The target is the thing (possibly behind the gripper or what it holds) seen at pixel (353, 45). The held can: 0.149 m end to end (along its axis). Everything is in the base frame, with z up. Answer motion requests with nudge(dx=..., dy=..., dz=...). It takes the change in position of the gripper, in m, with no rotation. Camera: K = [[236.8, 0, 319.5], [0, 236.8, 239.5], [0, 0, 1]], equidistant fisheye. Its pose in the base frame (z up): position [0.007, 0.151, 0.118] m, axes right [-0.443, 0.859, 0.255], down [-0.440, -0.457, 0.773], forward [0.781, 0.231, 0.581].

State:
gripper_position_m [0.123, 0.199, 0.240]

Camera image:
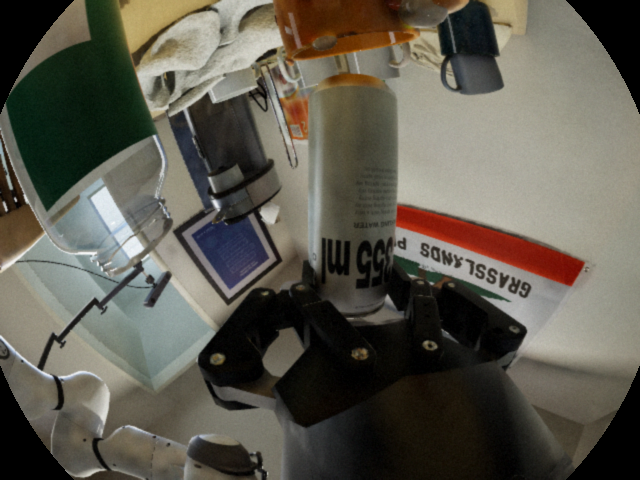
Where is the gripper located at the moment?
[0.123, 0.199, 0.240]
